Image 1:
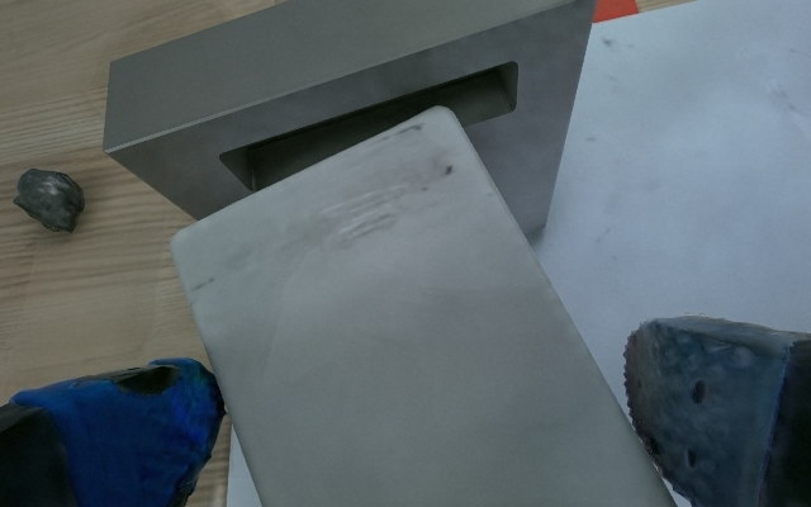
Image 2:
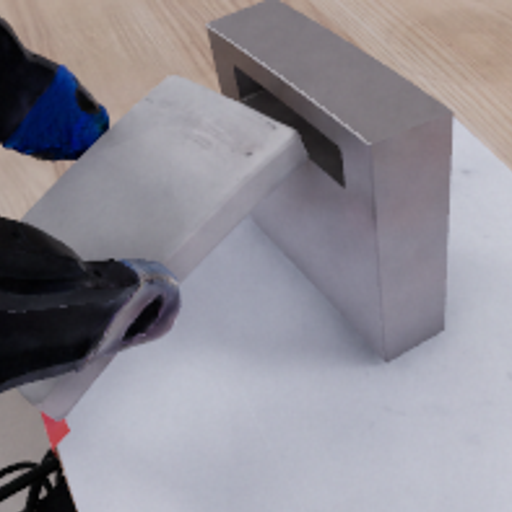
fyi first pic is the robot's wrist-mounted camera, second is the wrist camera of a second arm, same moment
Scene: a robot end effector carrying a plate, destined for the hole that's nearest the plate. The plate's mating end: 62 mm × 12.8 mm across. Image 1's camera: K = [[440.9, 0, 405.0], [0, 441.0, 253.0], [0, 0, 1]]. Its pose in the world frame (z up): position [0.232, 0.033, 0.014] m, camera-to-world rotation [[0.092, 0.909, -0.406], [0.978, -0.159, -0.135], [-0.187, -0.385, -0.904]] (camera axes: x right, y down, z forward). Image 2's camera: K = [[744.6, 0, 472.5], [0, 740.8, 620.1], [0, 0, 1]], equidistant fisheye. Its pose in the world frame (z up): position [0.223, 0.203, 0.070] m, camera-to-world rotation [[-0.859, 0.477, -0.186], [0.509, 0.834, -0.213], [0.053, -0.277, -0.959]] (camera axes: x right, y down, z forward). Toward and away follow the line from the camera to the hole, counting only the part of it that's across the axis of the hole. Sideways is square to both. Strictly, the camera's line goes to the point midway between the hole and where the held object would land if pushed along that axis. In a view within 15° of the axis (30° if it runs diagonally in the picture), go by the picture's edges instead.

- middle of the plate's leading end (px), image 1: (313, 175)
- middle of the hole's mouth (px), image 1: (372, 132)
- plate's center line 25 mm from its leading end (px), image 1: (363, 282)
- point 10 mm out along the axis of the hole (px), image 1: (381, 169)
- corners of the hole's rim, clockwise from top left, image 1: (214, 155), (519, 58), (516, 111), (251, 192)
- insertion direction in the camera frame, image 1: [-0.22, -0.88, 0.42]
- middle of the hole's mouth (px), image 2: (284, 121)
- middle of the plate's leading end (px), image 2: (239, 109)
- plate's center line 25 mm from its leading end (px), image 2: (177, 164)
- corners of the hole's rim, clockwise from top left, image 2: (232, 63), (341, 148), (345, 190), (240, 100)
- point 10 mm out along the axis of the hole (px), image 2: (254, 134)
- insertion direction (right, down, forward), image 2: [0.79, -0.58, 0.21]
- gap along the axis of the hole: 8 mm
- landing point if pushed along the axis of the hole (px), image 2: (262, 99)
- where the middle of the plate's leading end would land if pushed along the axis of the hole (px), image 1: (308, 146)
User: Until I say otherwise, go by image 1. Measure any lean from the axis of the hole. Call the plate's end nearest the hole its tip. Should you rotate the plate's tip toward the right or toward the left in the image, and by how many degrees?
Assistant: Toward the right, 13.3°
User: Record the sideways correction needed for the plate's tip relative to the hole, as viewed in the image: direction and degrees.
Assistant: Right, 13.3°
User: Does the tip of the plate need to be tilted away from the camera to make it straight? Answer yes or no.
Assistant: yes
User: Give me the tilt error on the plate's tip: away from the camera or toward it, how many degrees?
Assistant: Toward the camera, 10.4°
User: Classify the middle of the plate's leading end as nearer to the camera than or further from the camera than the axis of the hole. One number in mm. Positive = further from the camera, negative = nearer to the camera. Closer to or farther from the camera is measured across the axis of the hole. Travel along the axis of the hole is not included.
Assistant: 1
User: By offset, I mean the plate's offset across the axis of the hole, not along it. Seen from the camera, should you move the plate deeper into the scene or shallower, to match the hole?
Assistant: Shallower
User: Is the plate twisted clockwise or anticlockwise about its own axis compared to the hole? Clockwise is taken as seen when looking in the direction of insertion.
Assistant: clockwise
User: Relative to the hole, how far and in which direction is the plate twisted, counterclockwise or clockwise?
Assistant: It's twisted 2.6° clockwise.
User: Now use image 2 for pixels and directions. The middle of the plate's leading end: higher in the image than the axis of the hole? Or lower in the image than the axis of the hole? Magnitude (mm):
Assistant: 9 mm higher
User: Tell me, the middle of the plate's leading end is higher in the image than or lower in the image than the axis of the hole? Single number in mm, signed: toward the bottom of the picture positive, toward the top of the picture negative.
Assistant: -9
